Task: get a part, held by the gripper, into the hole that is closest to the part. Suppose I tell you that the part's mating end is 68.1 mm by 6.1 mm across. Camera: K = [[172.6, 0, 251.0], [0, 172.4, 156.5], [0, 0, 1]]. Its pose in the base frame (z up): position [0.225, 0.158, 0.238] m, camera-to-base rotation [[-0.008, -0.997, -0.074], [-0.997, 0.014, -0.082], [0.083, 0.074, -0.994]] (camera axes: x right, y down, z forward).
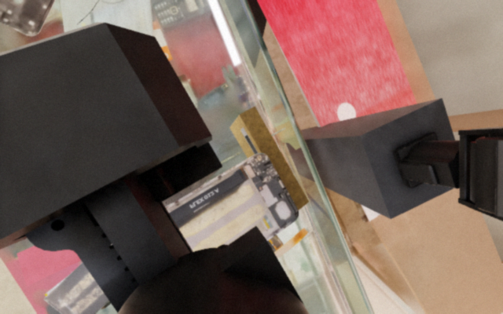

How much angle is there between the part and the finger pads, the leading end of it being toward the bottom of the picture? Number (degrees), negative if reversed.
-1
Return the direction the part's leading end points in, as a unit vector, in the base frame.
[0.48, -0.86, -0.17]
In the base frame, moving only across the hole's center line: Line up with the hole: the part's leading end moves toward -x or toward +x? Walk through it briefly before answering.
Move toward the bottom of the picture ≈ -26.6 mm, along [-0.81, -0.54, 0.24]
Move away from the viewer ≈ 37.3 mm, along [-0.34, 0.09, -0.93]
x: -26.6 × -0.81 + 37.3 × -0.34 = 8.9 mm
Answer: +x
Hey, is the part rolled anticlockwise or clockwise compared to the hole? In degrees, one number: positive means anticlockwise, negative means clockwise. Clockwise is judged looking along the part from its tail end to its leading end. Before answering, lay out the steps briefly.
Across its leading end, its midline runs from [265, 153] to [298, 211]
Matched to the hole, that would run from [265, 153] to [298, 211]
So it's rolled about 0°
Answer: 0
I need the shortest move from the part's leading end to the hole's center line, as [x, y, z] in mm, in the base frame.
[8.7, 17.8, -41.3]
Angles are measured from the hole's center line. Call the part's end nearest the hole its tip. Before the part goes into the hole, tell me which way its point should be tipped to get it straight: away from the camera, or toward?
Away
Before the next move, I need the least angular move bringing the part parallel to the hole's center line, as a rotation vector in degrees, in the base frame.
[4, 2, 1]
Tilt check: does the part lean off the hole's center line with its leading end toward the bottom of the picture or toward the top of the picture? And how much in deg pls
Down, 2°
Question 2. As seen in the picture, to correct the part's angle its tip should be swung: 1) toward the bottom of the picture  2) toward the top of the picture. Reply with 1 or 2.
2
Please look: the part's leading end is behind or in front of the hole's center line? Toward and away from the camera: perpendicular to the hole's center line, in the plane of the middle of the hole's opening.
In front
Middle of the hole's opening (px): [262, 163]
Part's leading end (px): [282, 183]
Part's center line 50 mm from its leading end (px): [233, 215]
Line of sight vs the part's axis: 74°
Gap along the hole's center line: 7.6 mm
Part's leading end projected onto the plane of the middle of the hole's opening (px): [288, 178]
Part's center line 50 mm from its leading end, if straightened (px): [234, 217]
